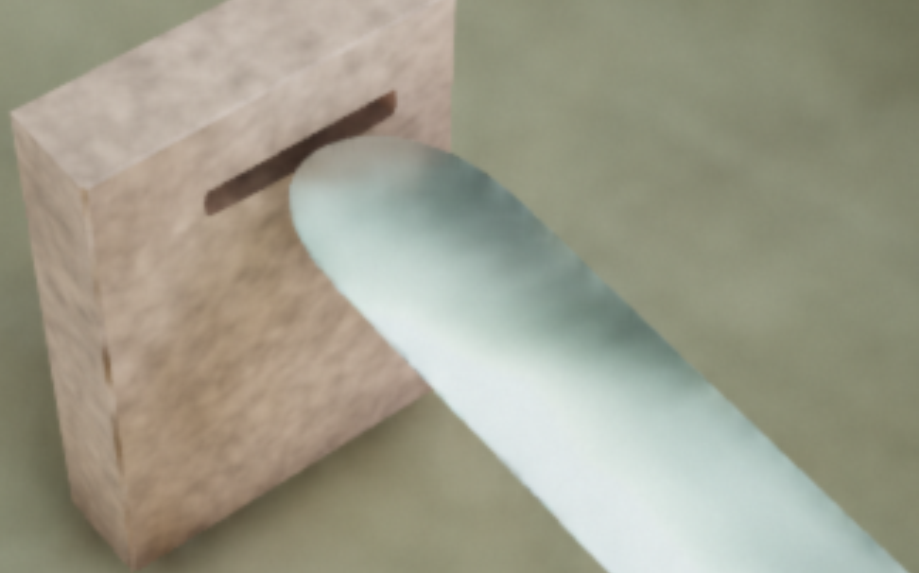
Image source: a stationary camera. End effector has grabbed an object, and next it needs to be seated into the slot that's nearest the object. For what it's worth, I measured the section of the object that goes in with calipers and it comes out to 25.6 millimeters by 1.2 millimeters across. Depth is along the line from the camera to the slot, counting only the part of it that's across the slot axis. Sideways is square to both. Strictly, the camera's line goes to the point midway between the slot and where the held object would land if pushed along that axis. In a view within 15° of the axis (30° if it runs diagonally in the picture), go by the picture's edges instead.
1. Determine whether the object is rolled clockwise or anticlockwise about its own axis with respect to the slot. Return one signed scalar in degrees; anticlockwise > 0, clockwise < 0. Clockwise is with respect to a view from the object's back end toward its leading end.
-10

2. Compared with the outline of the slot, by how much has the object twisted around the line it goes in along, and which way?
Clockwise, 10°.

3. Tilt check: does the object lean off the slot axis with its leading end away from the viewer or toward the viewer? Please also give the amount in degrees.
Away, 1°

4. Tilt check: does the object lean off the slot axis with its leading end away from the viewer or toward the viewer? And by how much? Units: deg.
Away, 1°

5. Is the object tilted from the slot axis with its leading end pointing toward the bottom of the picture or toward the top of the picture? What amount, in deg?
Up, 1°
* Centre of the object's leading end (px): (331, 144)
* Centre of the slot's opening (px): (302, 153)
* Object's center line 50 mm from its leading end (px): (592, 407)
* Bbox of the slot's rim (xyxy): [204, 91, 396, 215]
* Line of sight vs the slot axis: 56°
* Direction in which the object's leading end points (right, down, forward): [-0.60, -0.61, 0.51]
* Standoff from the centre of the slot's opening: 3 mm
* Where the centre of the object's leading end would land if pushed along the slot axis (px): (316, 130)
